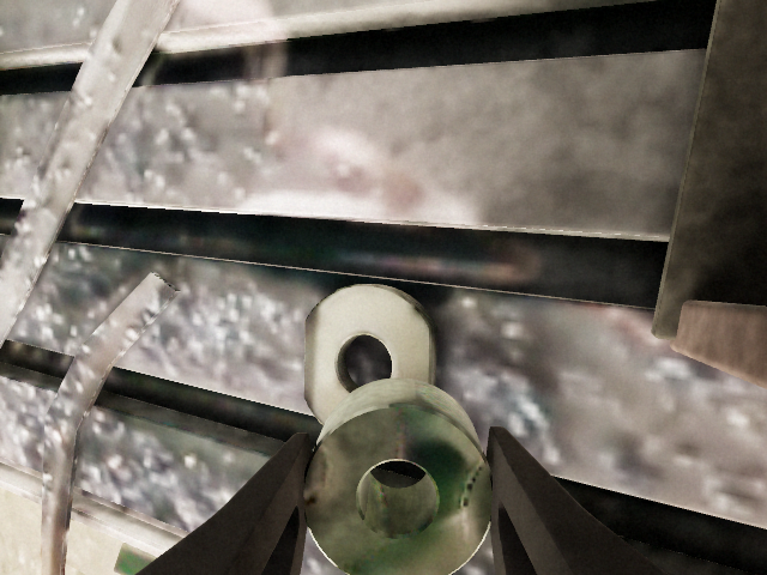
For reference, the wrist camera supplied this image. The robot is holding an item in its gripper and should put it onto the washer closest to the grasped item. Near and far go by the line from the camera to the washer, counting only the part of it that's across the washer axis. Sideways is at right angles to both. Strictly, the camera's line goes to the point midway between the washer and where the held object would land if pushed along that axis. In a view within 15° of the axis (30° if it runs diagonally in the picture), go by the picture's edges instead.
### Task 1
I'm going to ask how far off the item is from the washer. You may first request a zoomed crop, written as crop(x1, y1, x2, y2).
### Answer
crop(230, 110, 650, 530)
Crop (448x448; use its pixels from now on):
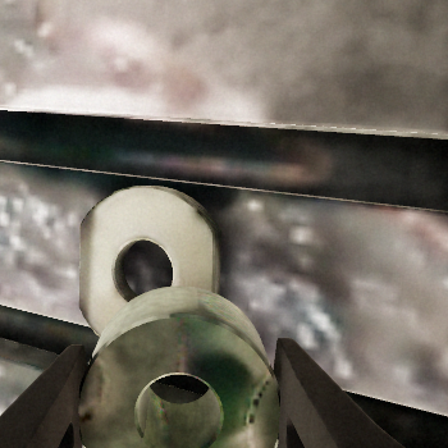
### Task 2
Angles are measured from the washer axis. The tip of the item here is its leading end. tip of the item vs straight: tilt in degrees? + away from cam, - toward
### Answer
+15°
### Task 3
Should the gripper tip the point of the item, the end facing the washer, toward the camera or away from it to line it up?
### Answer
Toward the camera
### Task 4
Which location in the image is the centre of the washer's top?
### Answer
(142, 272)
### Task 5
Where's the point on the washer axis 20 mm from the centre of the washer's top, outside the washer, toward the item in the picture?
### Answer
(104, 285)
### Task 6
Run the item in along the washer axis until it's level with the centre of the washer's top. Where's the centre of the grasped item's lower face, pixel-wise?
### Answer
(196, 354)
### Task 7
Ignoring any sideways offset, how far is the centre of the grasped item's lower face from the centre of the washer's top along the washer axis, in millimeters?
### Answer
12.0 mm
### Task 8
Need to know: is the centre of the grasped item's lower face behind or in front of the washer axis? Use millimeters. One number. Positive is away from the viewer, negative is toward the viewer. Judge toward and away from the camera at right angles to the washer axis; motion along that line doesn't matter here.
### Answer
-2.5
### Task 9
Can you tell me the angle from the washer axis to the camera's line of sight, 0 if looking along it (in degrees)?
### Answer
27°
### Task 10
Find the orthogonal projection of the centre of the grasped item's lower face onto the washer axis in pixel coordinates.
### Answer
(121, 279)
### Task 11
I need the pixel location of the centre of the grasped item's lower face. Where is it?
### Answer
(179, 369)
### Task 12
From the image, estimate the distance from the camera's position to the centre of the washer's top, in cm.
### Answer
14.0 cm
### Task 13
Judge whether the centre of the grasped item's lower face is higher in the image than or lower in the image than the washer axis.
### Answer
Lower
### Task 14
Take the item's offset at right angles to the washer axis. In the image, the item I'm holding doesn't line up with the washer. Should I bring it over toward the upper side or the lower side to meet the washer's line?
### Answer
upper
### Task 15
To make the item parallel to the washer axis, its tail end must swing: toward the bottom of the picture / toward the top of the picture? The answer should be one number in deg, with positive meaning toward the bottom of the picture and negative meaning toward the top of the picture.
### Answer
-15
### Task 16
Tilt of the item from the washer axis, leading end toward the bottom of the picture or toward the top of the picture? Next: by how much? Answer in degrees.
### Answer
Up, 15°
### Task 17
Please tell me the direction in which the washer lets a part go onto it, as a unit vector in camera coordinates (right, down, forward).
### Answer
[0.39, 0.00, 0.92]
